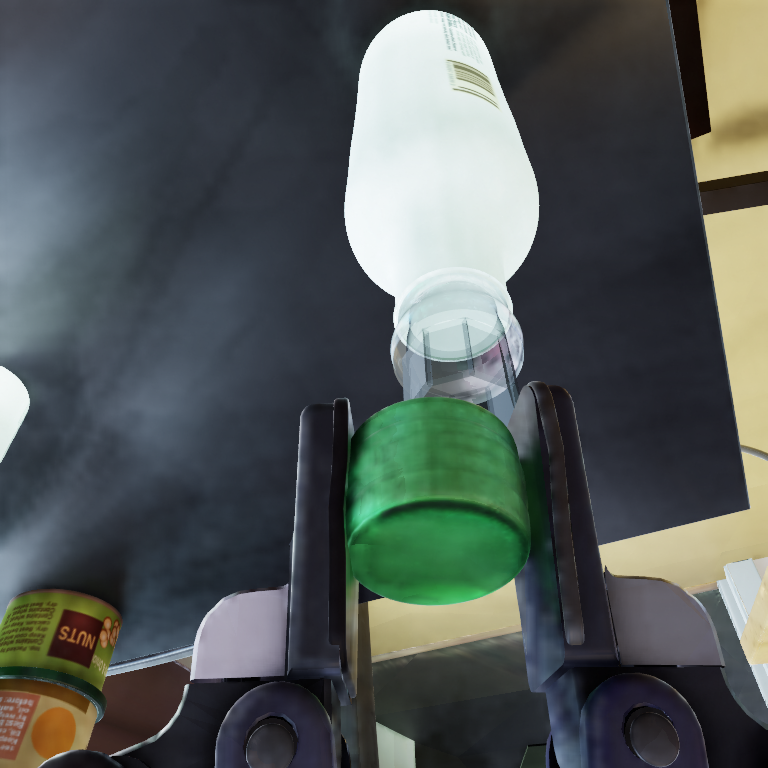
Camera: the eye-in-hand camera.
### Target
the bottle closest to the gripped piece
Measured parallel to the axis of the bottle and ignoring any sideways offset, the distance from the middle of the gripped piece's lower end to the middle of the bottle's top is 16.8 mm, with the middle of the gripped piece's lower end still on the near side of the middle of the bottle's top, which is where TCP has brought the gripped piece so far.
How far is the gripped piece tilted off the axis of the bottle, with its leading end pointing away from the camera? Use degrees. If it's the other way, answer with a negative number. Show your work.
If it were straight, the gripped piece would be seen about 50° from end-on
It's seen about 47° from end-on
Its back end leans 50 - 47 = 3° closer to the camera, so its leading end points farther from the camera
So: 3
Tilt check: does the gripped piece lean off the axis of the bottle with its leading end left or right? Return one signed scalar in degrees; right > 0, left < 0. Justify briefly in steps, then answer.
Leading end at (430, 456)
10 mm back along its center line: (433, 510)
If it were straight, that would be at (434, 512)
The difference has a component of 0.1 px right
At about 7.29 px/mm, that's 0.1 / 7.29 = 0.0 mm
Its back end leans asin(0.0 / 10) = 0° that way
So: 0
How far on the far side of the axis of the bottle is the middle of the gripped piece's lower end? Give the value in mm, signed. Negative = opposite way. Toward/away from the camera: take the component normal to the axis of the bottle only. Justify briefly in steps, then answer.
Leading end at (430, 456), bottle at (464, 414)
Gap along the axis ≈ 16.8 mm
Pushed straight on, it lands at (424, 379)
Its miss has a component of 39.2 px closer to the camera
Scale that way ≈ 4.13 px/mm
Offset = 39.2 / 4.13 = 9.5 mm
So: -9.5
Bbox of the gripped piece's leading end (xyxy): [345, 392, 515, 510]
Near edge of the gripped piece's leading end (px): (421, 392)
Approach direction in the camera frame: [0.00, -0.69, 0.72]
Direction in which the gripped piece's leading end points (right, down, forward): [0.00, -0.66, 0.75]
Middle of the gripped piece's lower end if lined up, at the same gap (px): (474, 492)
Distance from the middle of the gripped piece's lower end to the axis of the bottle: 11.3 mm
